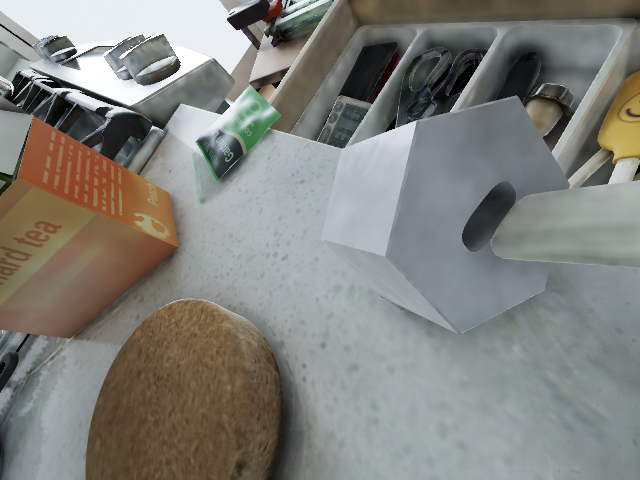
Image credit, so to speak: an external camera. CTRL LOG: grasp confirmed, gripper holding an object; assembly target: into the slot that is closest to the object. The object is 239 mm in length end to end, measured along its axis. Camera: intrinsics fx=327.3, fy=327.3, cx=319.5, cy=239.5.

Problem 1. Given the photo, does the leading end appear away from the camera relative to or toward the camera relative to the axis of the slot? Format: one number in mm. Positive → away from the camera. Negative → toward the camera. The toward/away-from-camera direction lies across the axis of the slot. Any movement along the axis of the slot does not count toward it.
-2.5
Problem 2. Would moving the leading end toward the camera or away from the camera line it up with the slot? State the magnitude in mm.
2.5 mm away
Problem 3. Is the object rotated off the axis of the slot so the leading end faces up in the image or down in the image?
Down
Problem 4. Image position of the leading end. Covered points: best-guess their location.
(507, 226)
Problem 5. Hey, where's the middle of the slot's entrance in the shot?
(489, 216)
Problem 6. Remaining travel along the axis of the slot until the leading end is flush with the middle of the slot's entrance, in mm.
7.5 mm
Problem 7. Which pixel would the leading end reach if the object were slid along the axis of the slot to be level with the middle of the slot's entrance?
(481, 224)
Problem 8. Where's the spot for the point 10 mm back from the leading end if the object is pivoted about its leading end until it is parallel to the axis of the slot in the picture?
(550, 228)
